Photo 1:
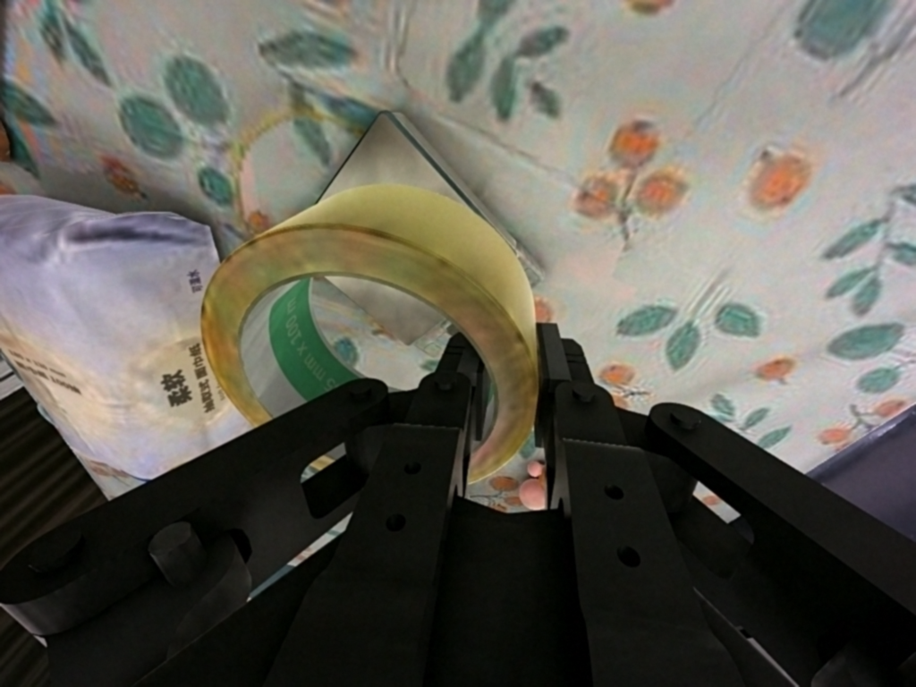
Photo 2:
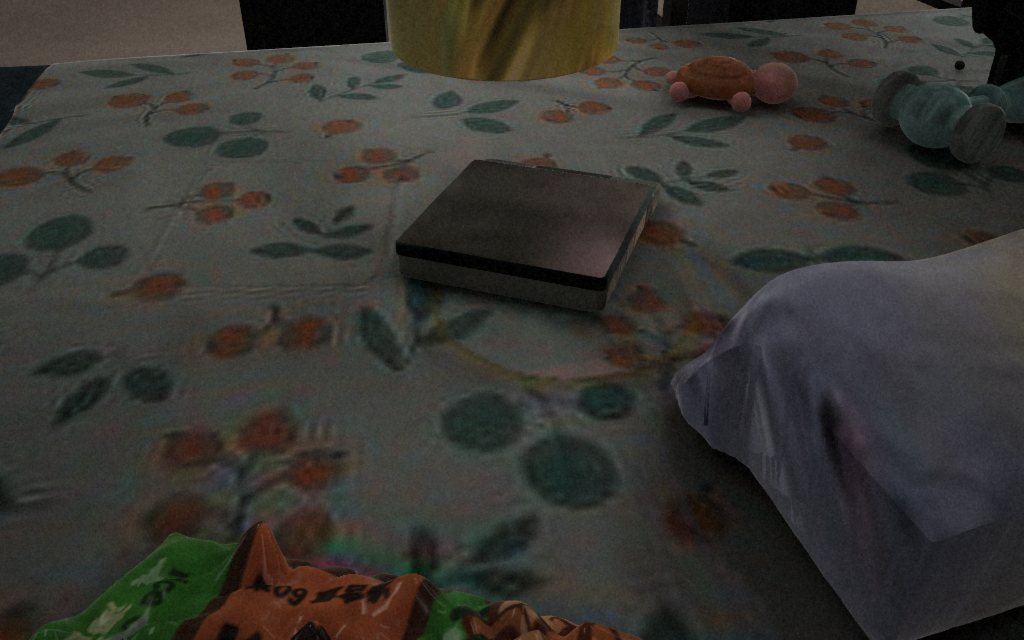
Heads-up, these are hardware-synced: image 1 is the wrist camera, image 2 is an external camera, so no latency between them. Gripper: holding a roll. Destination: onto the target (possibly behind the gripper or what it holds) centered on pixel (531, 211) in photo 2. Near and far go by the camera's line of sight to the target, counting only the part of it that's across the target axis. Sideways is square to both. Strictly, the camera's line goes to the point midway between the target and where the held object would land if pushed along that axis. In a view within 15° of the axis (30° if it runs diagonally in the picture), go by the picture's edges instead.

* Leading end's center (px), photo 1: [405, 320]
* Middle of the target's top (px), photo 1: [397, 252]
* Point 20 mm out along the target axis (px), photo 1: [387, 266]
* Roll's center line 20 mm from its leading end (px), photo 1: [389, 350]
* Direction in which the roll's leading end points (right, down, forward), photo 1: [0.15, -0.57, 0.80]
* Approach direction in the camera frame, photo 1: [0.14, -0.58, 0.80]
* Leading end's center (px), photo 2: [504, 42]
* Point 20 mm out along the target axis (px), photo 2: [531, 172]
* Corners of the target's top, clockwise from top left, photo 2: [472, 157], [655, 184], [606, 280], [391, 242]
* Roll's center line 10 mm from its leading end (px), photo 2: [504, 20]
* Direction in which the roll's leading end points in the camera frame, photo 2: [0.01, 0.82, 0.57]
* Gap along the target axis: 73 mm
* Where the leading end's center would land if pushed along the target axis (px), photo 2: [505, 192]
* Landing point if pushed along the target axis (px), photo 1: [439, 251]

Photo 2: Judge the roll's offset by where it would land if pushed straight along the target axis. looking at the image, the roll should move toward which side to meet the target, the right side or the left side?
the right side

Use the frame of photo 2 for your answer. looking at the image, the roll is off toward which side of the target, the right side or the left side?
the left side

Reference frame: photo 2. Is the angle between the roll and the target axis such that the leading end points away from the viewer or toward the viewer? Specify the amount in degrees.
1° away

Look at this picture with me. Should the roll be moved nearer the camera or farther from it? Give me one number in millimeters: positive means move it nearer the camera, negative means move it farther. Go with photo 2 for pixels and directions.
+21 mm

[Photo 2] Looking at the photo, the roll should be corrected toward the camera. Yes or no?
Yes

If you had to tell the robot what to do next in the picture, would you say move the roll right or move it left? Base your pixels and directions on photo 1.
I'd say move it left.

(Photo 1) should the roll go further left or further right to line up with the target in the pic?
further left
